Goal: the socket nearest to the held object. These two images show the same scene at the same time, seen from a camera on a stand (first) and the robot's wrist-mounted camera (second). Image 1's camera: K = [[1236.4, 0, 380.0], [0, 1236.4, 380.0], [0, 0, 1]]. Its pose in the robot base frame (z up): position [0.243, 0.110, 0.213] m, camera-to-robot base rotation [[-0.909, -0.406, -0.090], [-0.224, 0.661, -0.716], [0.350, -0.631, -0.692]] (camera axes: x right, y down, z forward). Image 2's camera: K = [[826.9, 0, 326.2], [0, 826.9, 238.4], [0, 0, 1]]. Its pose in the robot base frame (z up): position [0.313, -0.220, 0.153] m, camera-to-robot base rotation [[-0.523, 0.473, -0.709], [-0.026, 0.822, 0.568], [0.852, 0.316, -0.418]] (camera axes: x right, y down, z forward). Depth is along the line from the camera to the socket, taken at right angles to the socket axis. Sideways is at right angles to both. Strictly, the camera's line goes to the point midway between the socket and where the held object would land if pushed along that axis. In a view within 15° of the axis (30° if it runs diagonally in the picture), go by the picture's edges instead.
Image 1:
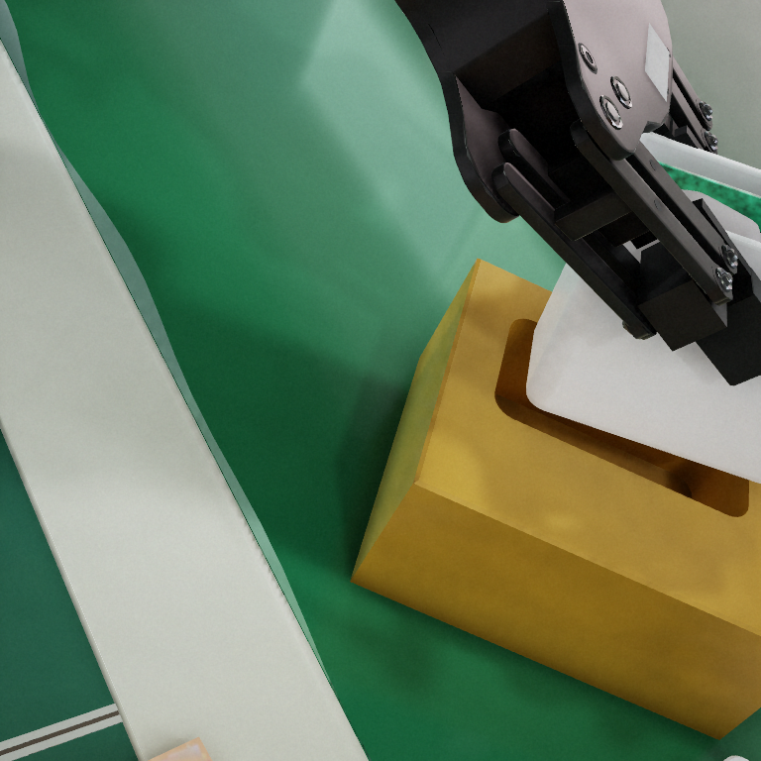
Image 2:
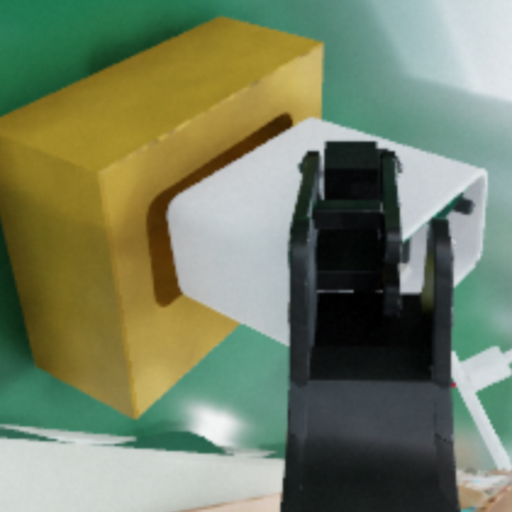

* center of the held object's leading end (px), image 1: (651, 405)
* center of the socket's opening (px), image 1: (627, 414)
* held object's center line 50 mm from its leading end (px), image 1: (754, 230)
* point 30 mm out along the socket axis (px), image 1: (696, 327)
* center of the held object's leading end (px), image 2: (249, 201)
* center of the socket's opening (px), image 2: (228, 205)
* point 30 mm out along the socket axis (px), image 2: (322, 239)
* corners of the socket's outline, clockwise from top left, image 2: (143, 204), (292, 106), (292, 205), (156, 314)
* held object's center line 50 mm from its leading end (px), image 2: (404, 261)
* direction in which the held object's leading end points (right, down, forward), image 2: [-0.79, -0.31, 0.52]
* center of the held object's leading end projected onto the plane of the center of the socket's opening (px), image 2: (236, 196)
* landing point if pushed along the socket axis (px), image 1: (641, 417)
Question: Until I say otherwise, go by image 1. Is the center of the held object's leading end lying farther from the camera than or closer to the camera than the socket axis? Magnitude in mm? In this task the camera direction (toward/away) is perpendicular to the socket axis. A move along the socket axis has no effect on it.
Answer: farther, 2 mm
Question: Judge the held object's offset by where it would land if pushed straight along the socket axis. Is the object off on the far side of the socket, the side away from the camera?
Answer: Yes
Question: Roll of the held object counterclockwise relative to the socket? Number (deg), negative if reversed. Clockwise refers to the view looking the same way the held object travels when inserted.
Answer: 1
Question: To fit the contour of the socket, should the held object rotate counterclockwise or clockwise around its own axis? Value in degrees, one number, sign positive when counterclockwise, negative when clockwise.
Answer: -1
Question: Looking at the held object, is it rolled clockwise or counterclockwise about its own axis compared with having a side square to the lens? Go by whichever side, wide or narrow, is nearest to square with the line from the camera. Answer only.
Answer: counterclockwise
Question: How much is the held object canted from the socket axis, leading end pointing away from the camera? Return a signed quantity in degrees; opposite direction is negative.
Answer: -1
